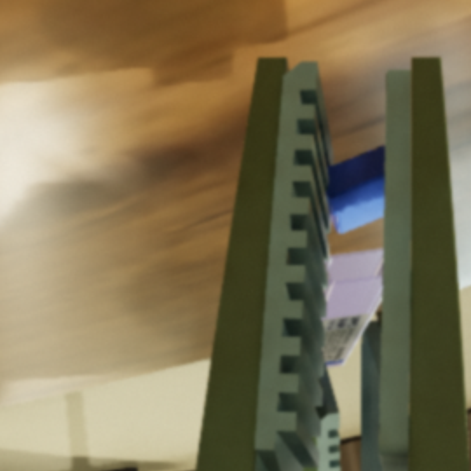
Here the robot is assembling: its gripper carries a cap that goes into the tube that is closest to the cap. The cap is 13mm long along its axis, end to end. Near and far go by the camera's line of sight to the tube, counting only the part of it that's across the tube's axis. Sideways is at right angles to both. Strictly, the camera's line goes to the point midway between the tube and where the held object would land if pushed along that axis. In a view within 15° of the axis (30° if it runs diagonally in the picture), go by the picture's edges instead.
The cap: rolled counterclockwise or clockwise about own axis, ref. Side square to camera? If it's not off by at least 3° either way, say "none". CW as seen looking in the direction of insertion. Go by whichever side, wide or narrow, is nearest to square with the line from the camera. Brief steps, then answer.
Across its leading end, its midline runs from (333, 226) to (392, 202)
Square to the camera, that would run from (331, 218) to (395, 211)
So it's rolled about 18° counterclockwise
So: counterclockwise

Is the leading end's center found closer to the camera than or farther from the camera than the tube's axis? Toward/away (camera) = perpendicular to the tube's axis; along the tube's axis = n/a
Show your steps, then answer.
Leading end at (363, 214), tube at (360, 265)
Gap along the axis ≈ 6.7 mm
Pushed straight in, it lands at (357, 230)
Its miss has a component of 32.3 px farther from the camera
Scale that way ≈ 6.19 px/mm
Offset = 32.3 / 6.19 = 5.2 mm
So: farther

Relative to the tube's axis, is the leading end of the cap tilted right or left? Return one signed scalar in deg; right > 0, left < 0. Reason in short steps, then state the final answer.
Leading end at (363, 214)
10 mm back along its center line: (359, 180)
If it were straight, that would be at (372, 188)
The difference has a component of 15.6 px left
At about 7.33 px/mm, that's 15.6 / 7.33 = 2.1 mm
Its tail end leans asin(2.1 / 10) = 12° that way, so its leading end points right
So: 12

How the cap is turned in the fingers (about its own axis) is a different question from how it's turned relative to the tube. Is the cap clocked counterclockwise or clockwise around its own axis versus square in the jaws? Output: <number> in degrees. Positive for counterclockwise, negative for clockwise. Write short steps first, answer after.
Across its leading end, its midline runs from (333, 226) to (392, 202)
Square in the fingers, that would run from (331, 214) to (395, 214)
So it's rolled about 25° counterclockwise
So: 25

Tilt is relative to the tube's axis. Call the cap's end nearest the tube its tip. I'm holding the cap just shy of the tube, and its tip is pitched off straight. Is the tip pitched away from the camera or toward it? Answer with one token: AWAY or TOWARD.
TOWARD

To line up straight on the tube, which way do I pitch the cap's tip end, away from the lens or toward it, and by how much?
Away from the lens, 4°

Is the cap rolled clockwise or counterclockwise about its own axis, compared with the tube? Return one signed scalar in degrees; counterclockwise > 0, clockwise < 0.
13

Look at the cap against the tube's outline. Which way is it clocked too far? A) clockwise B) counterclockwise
B

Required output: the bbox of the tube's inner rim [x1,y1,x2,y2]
[327, 250, 393, 282]

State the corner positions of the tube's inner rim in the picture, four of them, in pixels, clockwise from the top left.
(327, 258), (389, 250), (393, 273), (331, 282)
